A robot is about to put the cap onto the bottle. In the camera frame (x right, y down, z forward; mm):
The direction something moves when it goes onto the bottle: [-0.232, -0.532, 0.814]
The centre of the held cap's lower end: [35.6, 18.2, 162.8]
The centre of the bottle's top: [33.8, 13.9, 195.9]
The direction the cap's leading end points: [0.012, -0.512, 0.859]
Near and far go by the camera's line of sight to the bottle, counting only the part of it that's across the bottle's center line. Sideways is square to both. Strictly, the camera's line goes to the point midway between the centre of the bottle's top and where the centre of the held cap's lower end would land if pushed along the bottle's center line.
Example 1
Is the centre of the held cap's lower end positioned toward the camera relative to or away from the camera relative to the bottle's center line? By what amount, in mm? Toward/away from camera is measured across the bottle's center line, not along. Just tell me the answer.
toward, 15 mm

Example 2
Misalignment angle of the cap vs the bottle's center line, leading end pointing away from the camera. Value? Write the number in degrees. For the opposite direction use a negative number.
9.4

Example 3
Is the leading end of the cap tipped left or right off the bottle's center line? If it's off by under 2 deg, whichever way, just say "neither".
right
